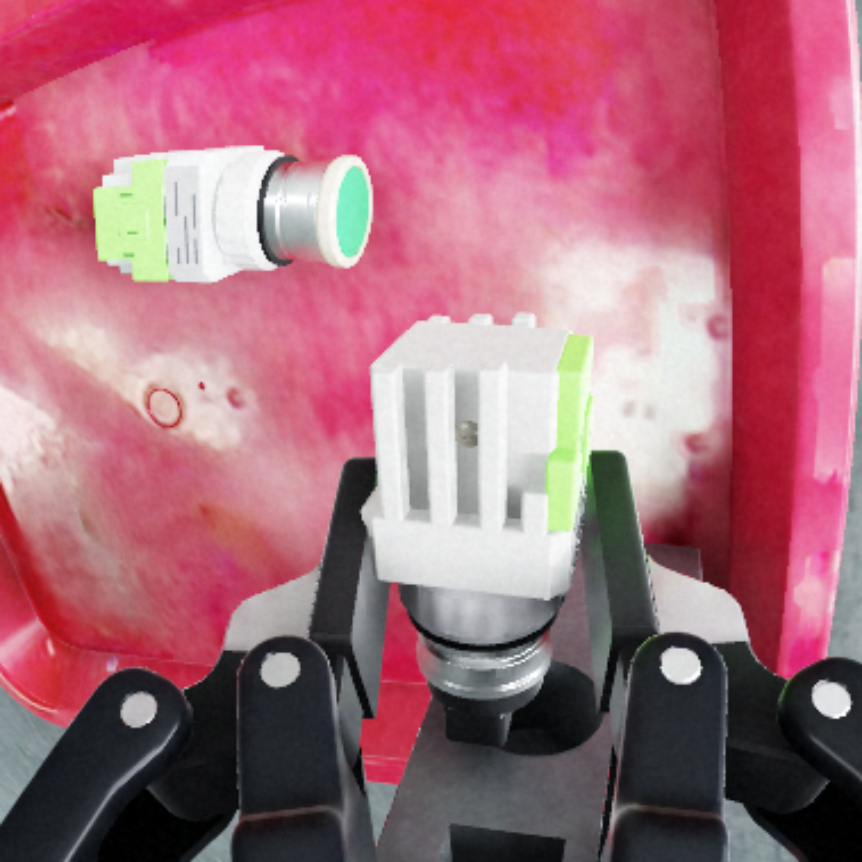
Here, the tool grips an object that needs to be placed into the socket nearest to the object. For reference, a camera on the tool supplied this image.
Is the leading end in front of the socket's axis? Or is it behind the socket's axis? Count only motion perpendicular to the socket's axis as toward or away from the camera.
in front
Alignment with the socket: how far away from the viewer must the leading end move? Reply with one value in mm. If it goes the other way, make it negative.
4
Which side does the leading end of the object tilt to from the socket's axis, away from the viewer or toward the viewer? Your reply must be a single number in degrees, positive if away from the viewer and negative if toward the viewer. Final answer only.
0.9
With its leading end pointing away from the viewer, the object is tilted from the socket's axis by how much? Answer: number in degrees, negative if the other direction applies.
0.9
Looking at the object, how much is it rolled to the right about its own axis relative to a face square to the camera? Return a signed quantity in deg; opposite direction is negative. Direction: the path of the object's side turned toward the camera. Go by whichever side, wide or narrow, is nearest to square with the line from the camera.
-12.0
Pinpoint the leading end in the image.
[485, 707]
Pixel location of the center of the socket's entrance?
[533, 703]
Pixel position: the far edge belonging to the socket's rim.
[532, 658]
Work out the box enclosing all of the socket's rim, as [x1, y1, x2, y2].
[462, 658, 604, 755]
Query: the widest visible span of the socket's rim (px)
142 px
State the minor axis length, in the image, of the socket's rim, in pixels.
97 px
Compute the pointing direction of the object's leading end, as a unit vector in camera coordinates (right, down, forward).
[-0.03, 0.87, 0.50]
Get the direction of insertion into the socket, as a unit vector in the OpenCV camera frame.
[-0.02, 0.88, 0.48]
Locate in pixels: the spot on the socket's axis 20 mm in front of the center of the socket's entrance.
[536, 624]
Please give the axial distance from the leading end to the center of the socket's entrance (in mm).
2 mm
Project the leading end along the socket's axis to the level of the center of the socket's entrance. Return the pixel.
[485, 716]
